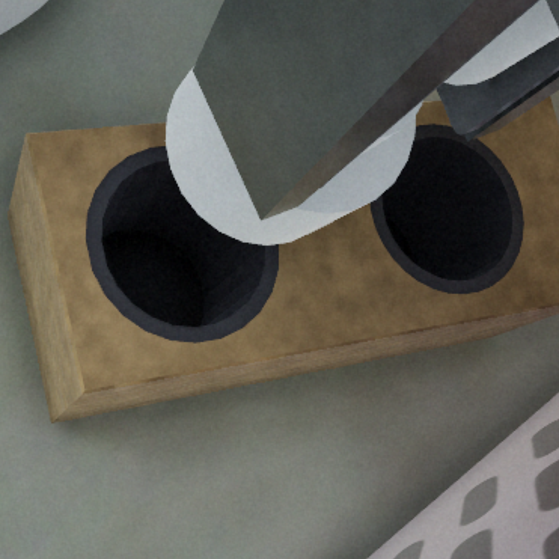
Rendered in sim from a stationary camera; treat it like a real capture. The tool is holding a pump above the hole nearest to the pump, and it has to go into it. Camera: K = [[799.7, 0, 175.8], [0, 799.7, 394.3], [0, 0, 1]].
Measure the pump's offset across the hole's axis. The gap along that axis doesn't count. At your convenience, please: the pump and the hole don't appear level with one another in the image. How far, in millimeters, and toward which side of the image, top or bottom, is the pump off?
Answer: Toward the top, 3.2 mm
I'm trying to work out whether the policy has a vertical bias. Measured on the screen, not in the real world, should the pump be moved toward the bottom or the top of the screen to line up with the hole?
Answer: Bottom
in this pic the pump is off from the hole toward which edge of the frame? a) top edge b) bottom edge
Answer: a
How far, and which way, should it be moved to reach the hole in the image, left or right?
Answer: 1.5 mm left
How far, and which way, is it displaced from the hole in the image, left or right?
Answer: 1.5 mm right
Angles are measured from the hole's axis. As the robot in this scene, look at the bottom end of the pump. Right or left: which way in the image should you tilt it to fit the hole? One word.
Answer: right
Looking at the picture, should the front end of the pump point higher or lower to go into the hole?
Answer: lower
